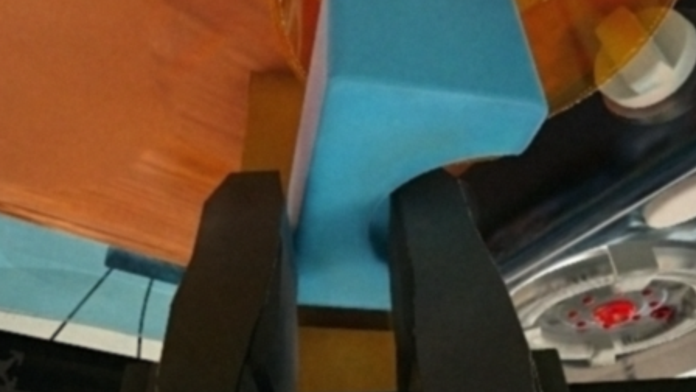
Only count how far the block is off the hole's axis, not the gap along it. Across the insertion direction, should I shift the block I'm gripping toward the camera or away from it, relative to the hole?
I should shift it away from the camera.

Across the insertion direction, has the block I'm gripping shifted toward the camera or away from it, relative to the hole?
It has shifted toward the camera.

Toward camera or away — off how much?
3.5 mm toward the camera.
